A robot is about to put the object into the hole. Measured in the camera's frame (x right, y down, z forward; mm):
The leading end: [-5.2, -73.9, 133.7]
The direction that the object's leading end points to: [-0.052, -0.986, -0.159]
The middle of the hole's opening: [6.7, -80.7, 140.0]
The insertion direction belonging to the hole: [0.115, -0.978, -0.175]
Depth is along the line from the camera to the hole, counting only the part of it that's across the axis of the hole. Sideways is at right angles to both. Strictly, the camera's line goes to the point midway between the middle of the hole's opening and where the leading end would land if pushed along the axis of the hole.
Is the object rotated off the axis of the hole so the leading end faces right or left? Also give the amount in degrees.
left, 10°
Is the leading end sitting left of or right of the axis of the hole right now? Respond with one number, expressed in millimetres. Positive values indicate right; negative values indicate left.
-12
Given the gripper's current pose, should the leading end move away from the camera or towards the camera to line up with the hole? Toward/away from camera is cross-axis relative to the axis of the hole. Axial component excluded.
away
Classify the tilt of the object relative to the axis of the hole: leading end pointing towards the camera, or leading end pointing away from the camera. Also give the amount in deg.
away, 1°
